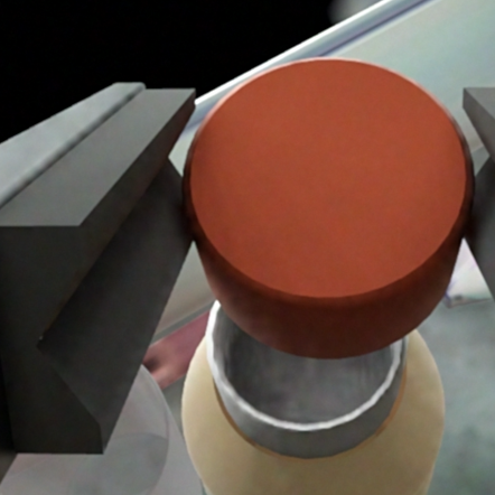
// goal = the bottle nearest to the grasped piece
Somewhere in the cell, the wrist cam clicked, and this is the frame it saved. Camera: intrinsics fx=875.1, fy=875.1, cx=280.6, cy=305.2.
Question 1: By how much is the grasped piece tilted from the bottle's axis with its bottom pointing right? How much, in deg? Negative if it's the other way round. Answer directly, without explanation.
+0.6
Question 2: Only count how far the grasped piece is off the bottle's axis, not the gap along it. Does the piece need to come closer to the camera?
Yes.
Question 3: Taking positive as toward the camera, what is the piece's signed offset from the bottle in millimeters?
-7 mm
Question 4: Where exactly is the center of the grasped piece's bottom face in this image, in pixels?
[328, 238]
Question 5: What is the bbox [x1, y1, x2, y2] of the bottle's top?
[205, 246, 407, 434]
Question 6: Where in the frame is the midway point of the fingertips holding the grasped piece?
[328, 155]
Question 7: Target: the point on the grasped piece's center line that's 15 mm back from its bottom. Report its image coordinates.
[327, 189]
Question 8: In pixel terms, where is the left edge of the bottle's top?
[205, 339]
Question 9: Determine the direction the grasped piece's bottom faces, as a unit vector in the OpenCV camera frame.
[0.06, 0.38, 0.92]
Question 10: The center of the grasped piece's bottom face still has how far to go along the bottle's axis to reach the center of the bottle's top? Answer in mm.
23 mm
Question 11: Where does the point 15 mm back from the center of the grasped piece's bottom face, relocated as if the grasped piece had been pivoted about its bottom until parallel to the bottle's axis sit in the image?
[328, 189]
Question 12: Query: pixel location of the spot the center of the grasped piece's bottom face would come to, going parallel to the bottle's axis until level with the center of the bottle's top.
[328, 296]
